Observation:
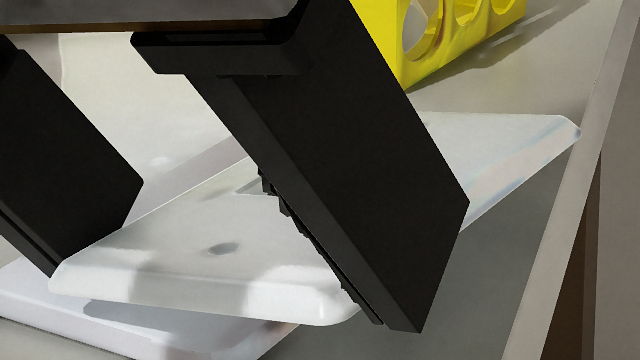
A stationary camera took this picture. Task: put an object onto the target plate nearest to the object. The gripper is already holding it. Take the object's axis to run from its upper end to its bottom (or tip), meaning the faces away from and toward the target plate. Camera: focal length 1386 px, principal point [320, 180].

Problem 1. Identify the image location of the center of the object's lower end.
[334, 209]
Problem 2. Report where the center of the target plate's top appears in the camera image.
[246, 212]
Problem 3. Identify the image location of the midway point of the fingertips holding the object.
[249, 244]
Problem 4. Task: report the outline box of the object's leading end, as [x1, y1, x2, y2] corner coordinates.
[38, 125, 588, 336]
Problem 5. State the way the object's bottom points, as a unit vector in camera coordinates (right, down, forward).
[0.16, 0.94, 0.31]
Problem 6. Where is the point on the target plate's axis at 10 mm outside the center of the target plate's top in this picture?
[243, 173]
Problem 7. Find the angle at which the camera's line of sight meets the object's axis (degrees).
71
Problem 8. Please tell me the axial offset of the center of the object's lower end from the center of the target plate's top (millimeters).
10.3
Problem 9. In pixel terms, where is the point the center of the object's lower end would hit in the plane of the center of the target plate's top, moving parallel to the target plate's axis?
[336, 251]
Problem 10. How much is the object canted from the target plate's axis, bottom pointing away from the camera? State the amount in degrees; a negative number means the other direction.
-6
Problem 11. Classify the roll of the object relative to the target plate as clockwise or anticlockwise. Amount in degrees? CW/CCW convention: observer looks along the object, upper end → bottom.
0°
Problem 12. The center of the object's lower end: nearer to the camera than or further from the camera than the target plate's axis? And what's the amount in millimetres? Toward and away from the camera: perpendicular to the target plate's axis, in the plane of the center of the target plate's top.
23.4 mm nearer
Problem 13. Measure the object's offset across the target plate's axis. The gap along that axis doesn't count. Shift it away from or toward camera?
Away
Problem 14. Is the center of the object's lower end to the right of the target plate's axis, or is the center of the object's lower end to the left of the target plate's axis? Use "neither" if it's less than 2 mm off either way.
Right
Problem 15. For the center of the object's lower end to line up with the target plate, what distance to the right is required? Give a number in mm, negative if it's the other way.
-19.9
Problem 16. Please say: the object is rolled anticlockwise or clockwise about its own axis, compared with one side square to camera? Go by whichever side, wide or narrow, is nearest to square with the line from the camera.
Clockwise
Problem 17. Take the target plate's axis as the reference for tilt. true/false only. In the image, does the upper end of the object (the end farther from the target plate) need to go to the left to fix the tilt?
false
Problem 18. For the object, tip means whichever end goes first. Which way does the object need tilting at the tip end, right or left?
Left
